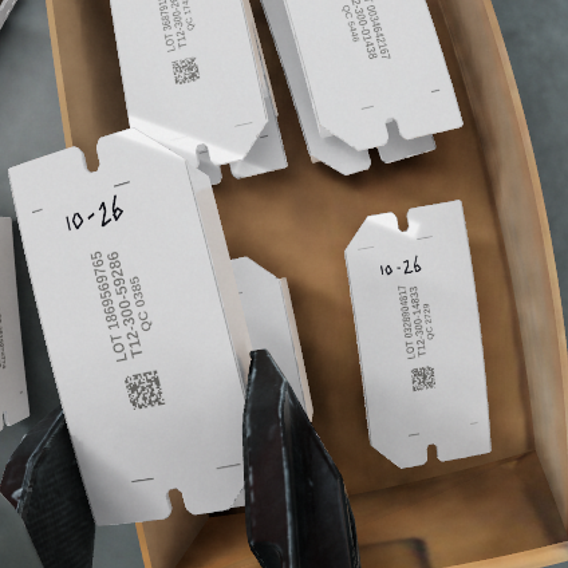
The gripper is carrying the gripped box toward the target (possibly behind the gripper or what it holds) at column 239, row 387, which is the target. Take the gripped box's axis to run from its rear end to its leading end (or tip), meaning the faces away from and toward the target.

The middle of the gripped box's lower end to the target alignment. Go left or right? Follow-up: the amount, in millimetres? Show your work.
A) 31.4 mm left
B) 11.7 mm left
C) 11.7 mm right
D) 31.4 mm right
Leading end at (163, 319), target at (239, 387)
Gap along the axis ≈ 50.4 mm
Pushed straight on, it lands at (204, 302)
Its miss has a component of 35.6 px left
Scale that way ≈ 3.04 px/mm
Offset = 35.6 / 3.04 = 11.7 mm
Answer: C
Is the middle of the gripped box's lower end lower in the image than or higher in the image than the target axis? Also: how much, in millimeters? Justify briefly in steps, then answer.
Leading end at (163, 319), target at (239, 387)
Gap along the axis ≈ 50.4 mm
Pushed straight on, it lands at (204, 302)
Its miss has a component of 84.7 px up in the image
Scale that way ≈ 3.03 px/mm
Offset = 84.7 / 3.03 = 28.0 mm
Answer: higher, 28.0 mm
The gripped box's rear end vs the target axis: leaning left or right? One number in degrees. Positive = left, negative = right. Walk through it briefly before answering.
Leading end at (163, 319)
20 mm back along its center line: (139, 329)
If it were straight, that would be at (138, 330)
The difference has a component of 1.2 px right
At about 4.42 px/mm, that's 1.2 / 4.42 = 0.3 mm
Its rear end leans asin(0.3 / 20) = 1° that way, so its leading end points left
Answer: -1
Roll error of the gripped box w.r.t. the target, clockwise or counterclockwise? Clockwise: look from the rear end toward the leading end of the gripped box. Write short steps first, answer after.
Across its leading end, its midline runs from (133, 196) to (193, 440)
Matched to the target, that would run from (137, 195) to (189, 441)
So it's rolled about 2° counterclockwise
Answer: counterclockwise
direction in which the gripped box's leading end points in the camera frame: [0.24, 0.05, 0.97]
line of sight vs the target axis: 15°
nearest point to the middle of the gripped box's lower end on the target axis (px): (209, 431)
